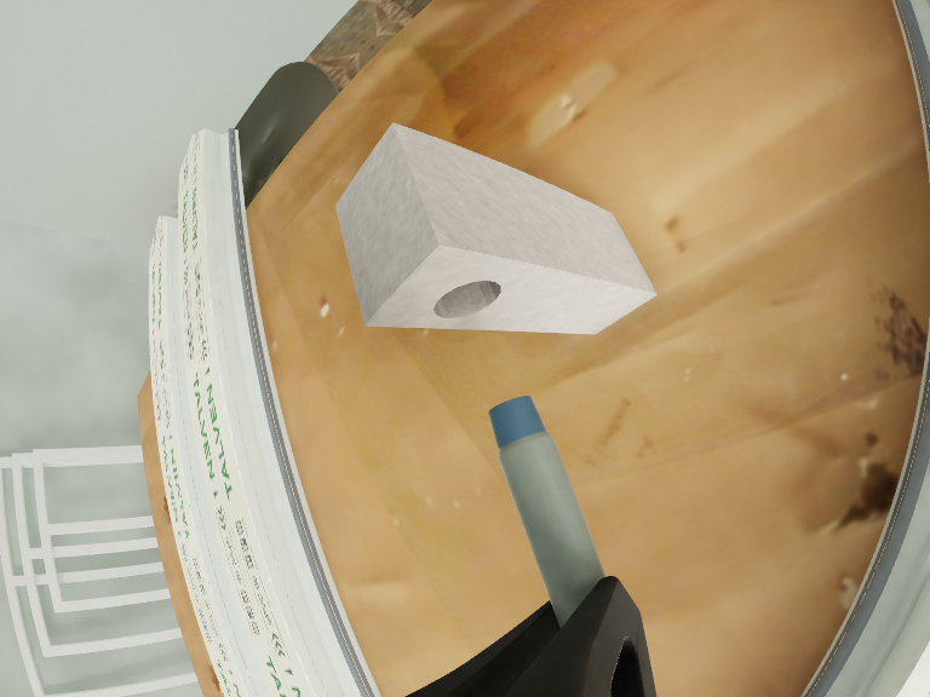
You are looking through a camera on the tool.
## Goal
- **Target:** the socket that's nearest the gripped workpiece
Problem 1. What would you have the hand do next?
It's lined up and straight, so guide it straight in.
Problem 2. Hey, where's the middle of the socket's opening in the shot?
[467, 300]
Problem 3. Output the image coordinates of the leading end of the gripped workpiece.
[509, 405]
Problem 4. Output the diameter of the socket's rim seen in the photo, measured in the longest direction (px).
71
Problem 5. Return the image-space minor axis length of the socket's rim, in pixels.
30
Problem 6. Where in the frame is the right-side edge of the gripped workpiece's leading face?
[531, 396]
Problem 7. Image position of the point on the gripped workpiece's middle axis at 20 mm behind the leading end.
[539, 486]
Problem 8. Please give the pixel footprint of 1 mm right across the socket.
3.9
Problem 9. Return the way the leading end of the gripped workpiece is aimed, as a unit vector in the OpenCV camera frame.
[-0.32, -0.88, 0.36]
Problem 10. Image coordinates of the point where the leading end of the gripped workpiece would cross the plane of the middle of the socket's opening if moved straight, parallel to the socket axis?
[469, 299]
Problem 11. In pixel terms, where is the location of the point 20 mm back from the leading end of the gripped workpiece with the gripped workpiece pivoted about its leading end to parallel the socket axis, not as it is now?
[539, 486]
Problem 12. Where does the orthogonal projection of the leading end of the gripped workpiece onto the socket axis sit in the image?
[507, 406]
